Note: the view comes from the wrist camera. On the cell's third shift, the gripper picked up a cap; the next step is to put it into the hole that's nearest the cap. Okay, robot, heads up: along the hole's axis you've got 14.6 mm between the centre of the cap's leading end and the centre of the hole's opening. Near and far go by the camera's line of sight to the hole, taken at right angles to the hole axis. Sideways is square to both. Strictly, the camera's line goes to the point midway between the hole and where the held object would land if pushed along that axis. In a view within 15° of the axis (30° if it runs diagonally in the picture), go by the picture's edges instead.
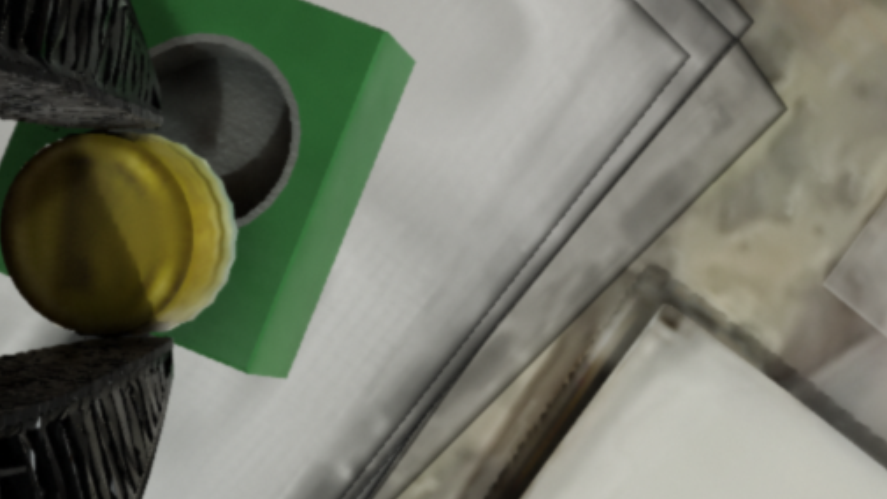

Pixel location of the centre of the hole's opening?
(199, 135)
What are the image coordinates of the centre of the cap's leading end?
(140, 233)
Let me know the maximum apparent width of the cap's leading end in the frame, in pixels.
202 px
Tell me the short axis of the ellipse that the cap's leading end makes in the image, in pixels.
192 px
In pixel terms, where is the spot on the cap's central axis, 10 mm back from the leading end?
(108, 234)
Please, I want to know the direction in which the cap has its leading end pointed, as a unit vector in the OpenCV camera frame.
[0.08, -0.07, 0.99]
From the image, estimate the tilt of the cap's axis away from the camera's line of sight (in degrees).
24 degrees
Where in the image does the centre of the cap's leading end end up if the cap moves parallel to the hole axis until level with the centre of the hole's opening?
(182, 247)
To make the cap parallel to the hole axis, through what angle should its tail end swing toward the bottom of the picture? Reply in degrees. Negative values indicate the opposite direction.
-8
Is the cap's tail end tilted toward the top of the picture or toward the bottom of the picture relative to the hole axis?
Down
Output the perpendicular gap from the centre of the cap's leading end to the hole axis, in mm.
17.4 mm
